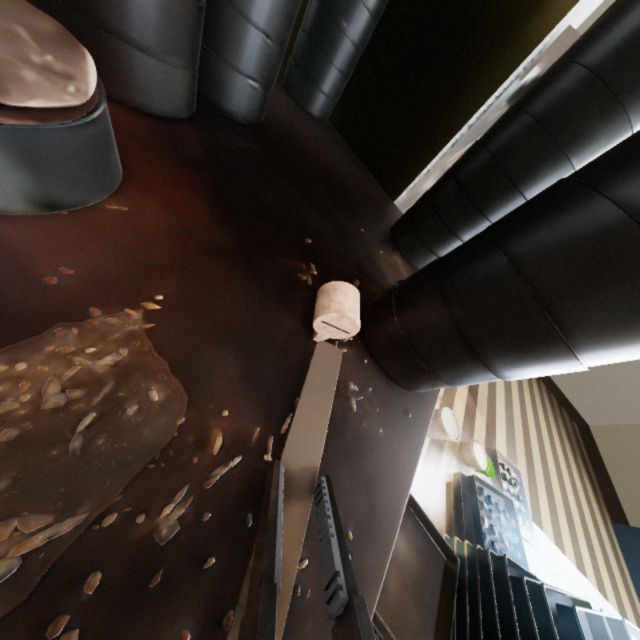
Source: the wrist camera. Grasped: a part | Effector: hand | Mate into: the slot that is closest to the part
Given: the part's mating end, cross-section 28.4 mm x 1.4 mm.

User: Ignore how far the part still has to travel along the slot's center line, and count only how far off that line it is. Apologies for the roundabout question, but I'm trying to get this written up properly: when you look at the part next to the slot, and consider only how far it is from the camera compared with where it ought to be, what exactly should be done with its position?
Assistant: Move it closer to the camera
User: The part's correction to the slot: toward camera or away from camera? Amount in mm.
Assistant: Toward camera, 7.4 mm.
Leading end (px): (331, 344)
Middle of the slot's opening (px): (336, 327)
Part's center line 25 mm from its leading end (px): (324, 368)
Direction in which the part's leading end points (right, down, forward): [0.25, -0.80, 0.54]
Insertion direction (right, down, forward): [0.11, -0.82, 0.56]
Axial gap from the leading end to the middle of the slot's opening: 14.7 mm
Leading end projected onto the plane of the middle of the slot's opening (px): (332, 331)
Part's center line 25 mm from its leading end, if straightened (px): (328, 369)
